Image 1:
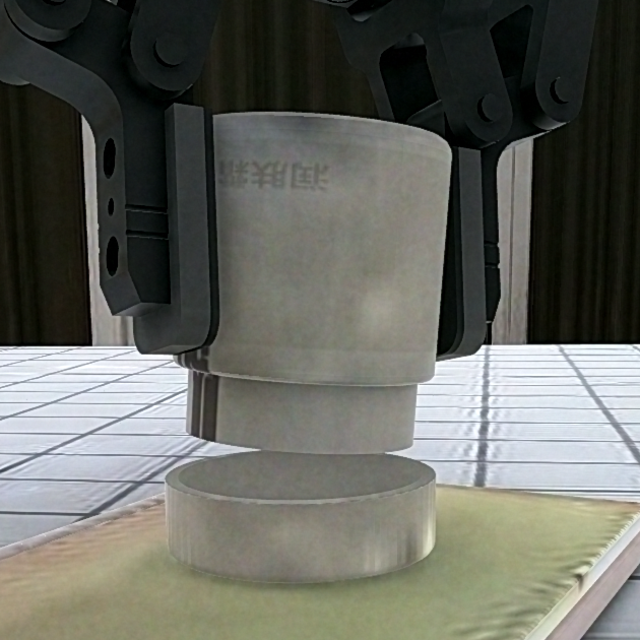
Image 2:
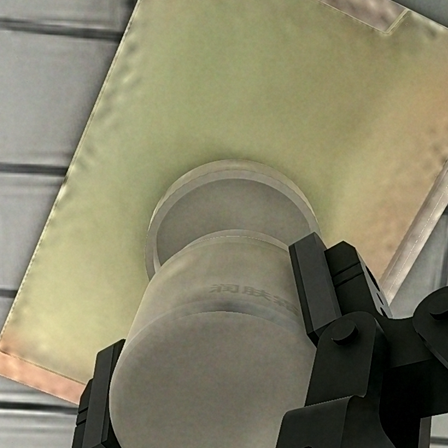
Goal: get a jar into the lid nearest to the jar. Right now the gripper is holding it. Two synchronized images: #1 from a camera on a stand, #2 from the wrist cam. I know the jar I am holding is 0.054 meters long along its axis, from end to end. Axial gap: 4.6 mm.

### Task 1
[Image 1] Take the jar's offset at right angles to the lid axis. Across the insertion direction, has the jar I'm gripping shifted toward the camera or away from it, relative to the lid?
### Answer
It has shifted away from the camera.
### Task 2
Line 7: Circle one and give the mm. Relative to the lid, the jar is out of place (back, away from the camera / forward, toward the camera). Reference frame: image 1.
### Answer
Back, away from the camera, 12 mm
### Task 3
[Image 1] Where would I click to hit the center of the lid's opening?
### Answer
(300, 472)
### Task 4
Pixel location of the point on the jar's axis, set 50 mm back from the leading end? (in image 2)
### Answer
(225, 405)
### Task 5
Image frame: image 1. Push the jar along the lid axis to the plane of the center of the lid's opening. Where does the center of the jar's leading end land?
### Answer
(300, 459)
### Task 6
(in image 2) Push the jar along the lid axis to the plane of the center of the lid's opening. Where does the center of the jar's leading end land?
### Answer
(237, 298)
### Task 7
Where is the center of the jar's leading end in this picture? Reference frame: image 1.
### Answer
(299, 435)
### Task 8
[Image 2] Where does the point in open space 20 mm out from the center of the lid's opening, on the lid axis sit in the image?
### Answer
(236, 285)
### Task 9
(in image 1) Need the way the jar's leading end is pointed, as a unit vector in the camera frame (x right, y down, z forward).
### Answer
[-0.06, 0.99, 0.14]
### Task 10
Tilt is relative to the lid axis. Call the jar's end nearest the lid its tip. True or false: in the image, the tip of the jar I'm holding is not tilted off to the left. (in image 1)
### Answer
False
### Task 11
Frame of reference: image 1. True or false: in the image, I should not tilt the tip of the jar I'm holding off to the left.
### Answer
True
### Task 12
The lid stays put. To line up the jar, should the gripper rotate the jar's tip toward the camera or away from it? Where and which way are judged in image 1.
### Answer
Rotate the tip 2° away from the camera.
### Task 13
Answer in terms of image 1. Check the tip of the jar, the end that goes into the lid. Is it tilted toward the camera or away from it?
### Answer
Toward the camera
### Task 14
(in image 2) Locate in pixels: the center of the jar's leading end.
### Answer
(238, 304)
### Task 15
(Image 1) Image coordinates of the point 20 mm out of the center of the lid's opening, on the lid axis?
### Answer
(298, 357)
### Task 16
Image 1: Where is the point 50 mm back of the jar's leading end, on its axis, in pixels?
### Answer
(317, 156)
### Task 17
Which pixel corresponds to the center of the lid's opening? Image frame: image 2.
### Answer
(234, 257)
